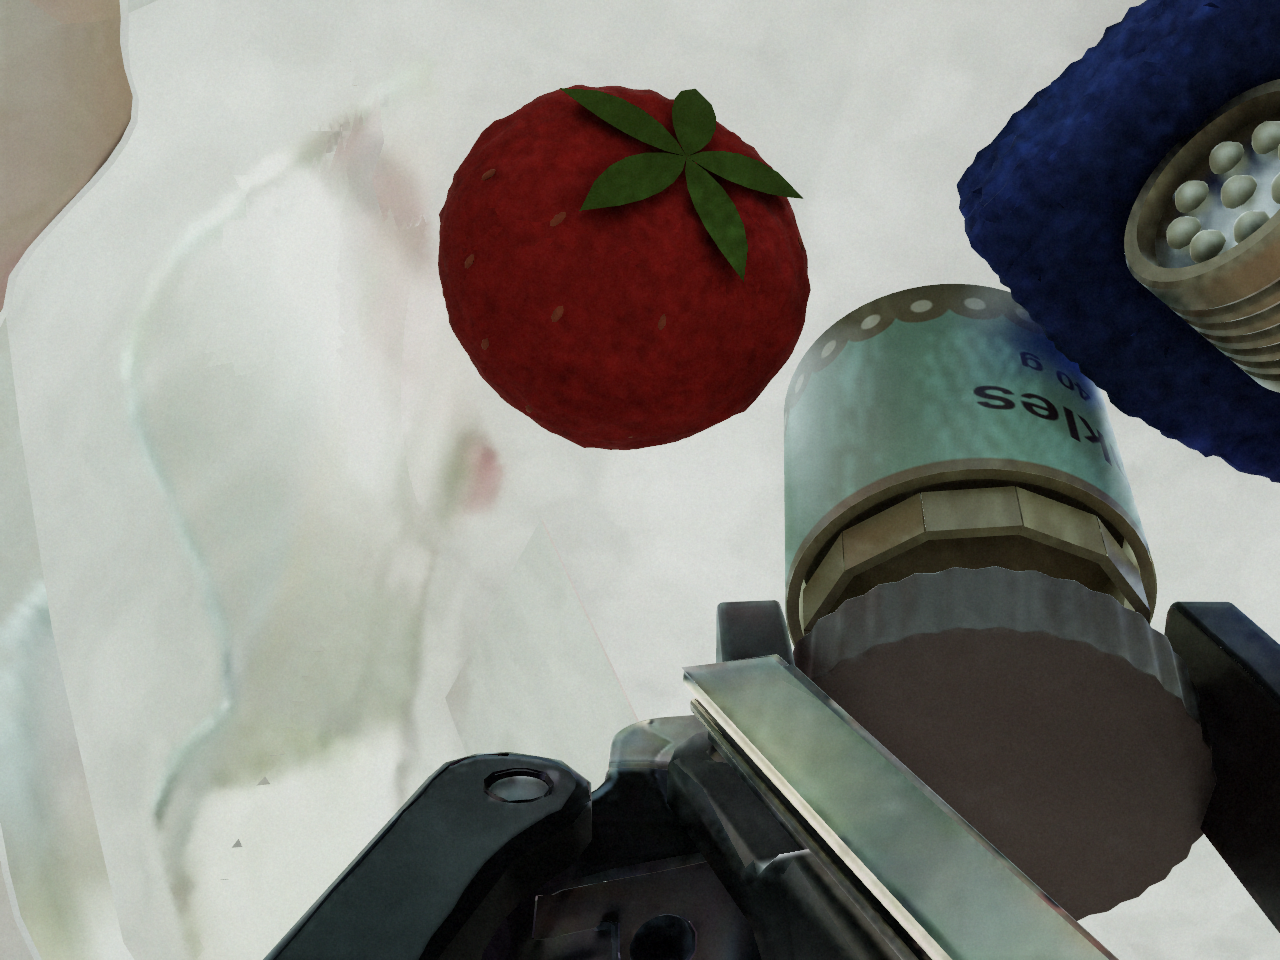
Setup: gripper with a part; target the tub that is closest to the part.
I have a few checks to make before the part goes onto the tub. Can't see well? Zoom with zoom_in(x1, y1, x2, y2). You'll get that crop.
zoom_in(580, 260, 1280, 960)
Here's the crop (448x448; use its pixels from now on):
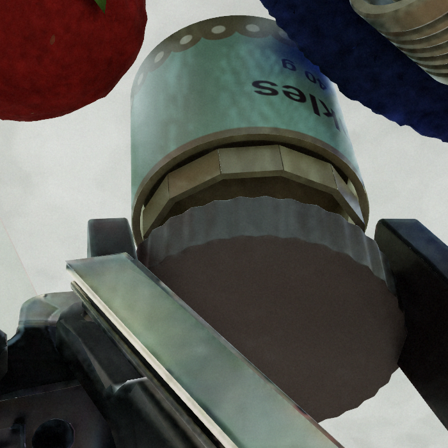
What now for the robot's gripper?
Tilt the part's back end 3° right and 5° away from the camera, pivoting on its leading end. Shift the part 2.0 mm away from the camera. Then guide it straight on.
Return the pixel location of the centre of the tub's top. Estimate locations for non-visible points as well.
(252, 252)
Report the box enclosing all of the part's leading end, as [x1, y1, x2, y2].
[121, 195, 396, 388]
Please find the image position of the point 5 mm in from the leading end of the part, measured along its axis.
(256, 320)
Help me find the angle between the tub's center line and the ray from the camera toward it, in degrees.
47°
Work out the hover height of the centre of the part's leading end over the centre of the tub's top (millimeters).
13.6 mm
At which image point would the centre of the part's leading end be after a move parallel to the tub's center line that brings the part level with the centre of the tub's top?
(247, 245)
